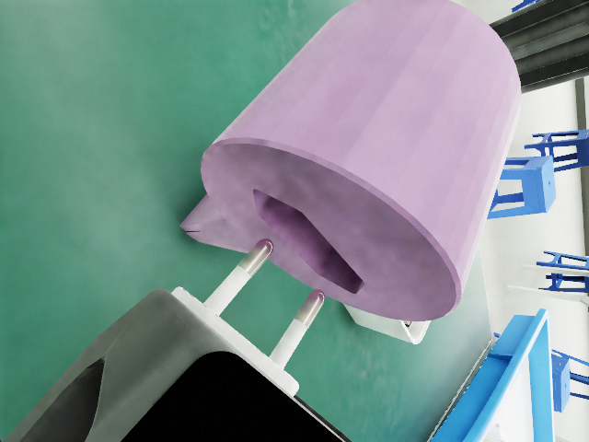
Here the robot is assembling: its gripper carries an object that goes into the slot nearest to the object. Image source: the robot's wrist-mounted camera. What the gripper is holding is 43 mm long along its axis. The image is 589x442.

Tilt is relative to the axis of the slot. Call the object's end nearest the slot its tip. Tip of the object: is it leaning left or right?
Right.
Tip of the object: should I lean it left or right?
Left.
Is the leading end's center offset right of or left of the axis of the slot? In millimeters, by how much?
Left, 0.5 mm
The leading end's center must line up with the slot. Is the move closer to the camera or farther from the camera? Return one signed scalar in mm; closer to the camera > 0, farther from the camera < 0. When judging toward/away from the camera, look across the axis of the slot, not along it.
8.5
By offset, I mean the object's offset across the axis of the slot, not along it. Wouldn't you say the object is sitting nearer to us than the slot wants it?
No
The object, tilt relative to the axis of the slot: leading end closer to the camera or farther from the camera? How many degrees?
Farther, 2°
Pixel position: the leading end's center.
(296, 266)
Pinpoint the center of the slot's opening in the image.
(310, 248)
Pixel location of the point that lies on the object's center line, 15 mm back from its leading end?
(256, 322)
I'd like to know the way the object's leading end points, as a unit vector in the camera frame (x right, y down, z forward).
[0.57, -0.71, 0.42]
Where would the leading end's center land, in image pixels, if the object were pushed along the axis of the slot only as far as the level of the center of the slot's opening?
(301, 258)
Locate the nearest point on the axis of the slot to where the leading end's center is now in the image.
(305, 257)
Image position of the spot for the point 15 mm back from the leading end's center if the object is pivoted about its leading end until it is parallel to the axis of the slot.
(260, 325)
